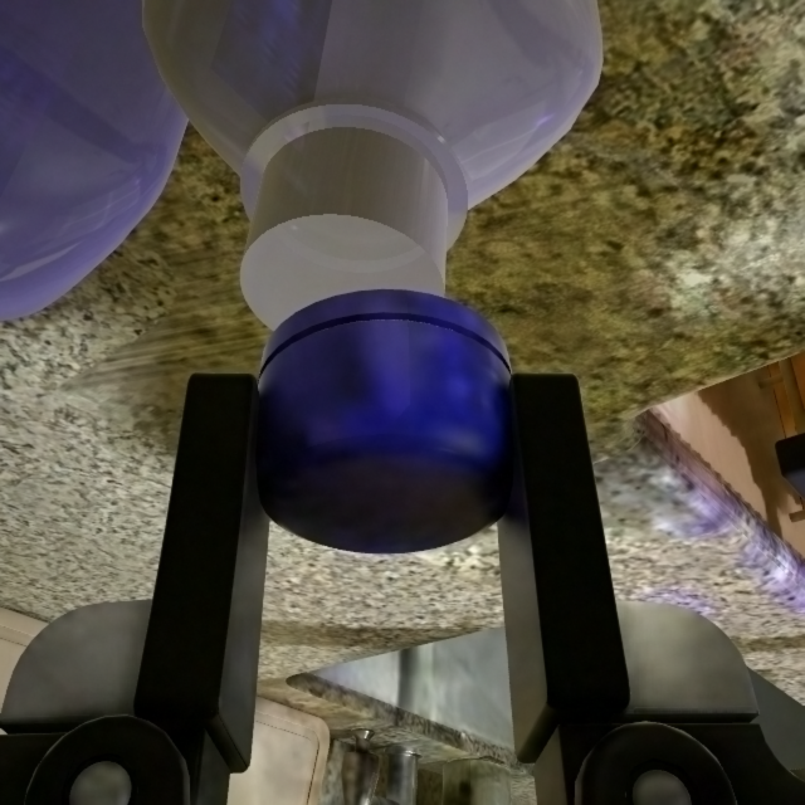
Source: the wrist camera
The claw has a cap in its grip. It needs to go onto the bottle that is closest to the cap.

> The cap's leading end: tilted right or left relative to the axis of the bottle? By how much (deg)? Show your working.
Leading end at x=385, y=371
10 mm back along its center line: x=386, y=439
If it were straight, that would be at x=379, y=438
The difference has a component of 7.2 px right
At about 8.49 px/mm, that's 7.2 / 8.49 = 0.8 mm
Its rear end leans asin(0.8 / 10) = 5° that way, so its leading end points left
So: Left, 5°
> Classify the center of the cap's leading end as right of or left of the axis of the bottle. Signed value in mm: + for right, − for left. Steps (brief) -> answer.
Leading end at x=385, y=371, bottle at x=342, y=292
Gap along the axis ≈ 9.1 mm
Pushed straight on, it lands at x=390, y=316
Its miss has a component of 51.2 px right
Scale that way ≈ 7.76 px/mm
Offset = 51.2 / 7.76 = 6.6 mm
So: +6.6
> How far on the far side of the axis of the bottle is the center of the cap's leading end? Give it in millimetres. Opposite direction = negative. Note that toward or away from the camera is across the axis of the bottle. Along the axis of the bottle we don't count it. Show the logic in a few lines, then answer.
Leading end at x=385, y=371, bottle at x=342, y=292
Gap along the axis ≈ 9.1 mm
Pushed straight on, it lands at x=390, y=316
Its miss has a component of 18.0 px away from the camera
Scale that way ≈ 5.22 px/mm
Offset = 18.0 / 5.22 = 3.4 mm
So: +3.4
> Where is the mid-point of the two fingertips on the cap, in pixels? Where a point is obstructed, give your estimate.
x=387, y=417
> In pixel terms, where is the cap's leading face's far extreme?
x=374, y=436
